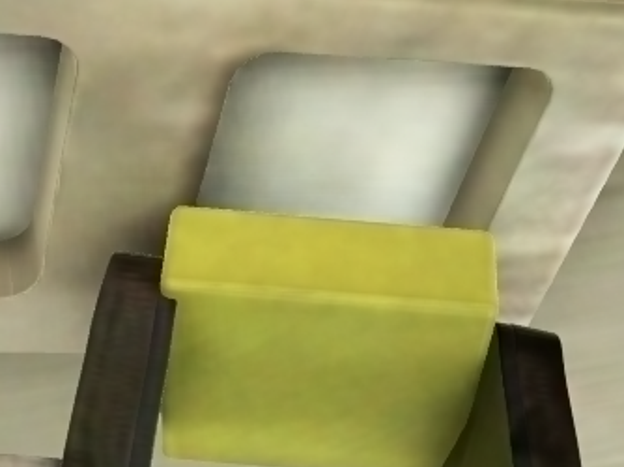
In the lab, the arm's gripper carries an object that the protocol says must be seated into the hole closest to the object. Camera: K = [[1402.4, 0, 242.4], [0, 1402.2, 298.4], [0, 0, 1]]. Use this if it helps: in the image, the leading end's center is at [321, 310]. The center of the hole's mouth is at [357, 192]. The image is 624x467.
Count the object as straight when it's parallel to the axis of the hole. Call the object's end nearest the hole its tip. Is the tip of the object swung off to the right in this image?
Yes.
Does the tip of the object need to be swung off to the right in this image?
No.
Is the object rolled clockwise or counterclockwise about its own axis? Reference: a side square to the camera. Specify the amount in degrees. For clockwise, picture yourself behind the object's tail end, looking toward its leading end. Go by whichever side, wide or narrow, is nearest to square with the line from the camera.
3° clockwise
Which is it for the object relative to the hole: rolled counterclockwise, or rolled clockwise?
Counterclockwise
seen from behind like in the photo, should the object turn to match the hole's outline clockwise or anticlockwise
clockwise
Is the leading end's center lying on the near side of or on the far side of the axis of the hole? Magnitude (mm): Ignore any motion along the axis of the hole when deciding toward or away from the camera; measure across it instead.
2.6 mm to the far side
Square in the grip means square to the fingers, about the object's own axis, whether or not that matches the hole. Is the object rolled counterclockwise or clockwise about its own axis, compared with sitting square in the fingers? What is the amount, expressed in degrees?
8° counterclockwise
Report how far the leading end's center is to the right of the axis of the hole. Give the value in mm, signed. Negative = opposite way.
-7.8
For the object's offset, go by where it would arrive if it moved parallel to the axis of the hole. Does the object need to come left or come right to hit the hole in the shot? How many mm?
Right, 7.8 mm
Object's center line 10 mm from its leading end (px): [317, 385]
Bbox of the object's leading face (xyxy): [171, 200, 496, 405]
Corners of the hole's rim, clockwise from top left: [239, 48], [565, 70], [451, 306], [169, 302]
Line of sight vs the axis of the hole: 46°
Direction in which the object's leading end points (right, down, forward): [0.08, -0.76, 0.65]
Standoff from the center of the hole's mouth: 12.1 mm
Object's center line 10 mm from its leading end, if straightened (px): [343, 383]
